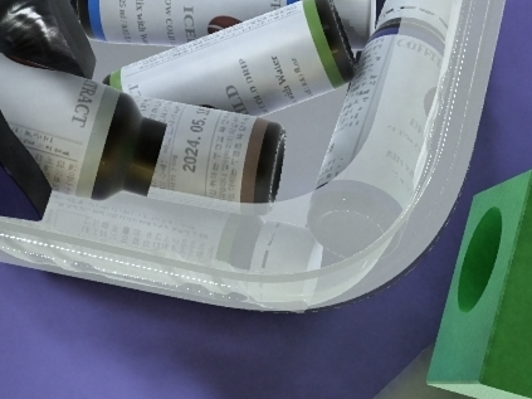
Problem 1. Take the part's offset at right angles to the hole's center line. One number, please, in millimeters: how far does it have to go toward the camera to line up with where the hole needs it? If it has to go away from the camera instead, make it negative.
-3.3 mm
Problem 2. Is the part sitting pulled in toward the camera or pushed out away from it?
Pulled in toward the camera, 3.3 mm.
